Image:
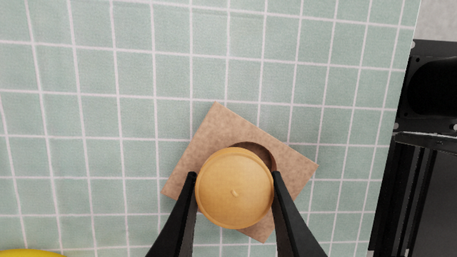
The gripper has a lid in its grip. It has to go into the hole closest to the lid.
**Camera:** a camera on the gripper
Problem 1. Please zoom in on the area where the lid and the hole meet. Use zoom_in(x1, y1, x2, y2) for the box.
zoom_in(150, 90, 310, 250)
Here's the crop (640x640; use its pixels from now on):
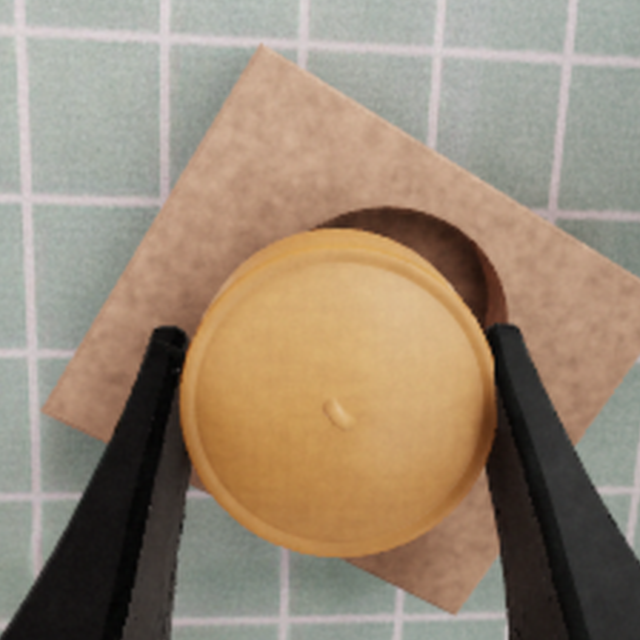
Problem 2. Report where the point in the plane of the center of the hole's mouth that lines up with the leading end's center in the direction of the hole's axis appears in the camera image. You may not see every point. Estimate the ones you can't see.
(329, 337)
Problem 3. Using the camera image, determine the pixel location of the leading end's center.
(335, 367)
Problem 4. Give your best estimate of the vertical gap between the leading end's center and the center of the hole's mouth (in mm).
15 mm
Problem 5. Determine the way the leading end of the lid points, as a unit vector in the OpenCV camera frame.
[0.00, -0.06, 1.00]
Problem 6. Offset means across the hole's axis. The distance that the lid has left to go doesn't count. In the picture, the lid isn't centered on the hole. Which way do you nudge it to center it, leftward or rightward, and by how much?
Rightward, 13 mm
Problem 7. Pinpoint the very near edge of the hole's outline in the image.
(346, 212)
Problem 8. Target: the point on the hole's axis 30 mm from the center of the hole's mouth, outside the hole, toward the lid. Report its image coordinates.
(410, 399)
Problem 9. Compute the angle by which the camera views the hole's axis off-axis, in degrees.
27°
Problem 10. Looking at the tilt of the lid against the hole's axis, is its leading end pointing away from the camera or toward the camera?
away
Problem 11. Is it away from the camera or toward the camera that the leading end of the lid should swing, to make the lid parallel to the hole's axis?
toward
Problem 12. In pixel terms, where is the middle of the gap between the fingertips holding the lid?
(336, 342)
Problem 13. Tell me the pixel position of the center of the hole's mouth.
(382, 332)
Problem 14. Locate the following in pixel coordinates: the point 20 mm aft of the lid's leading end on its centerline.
(339, 410)
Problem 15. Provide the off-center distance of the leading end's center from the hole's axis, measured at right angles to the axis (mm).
13 mm
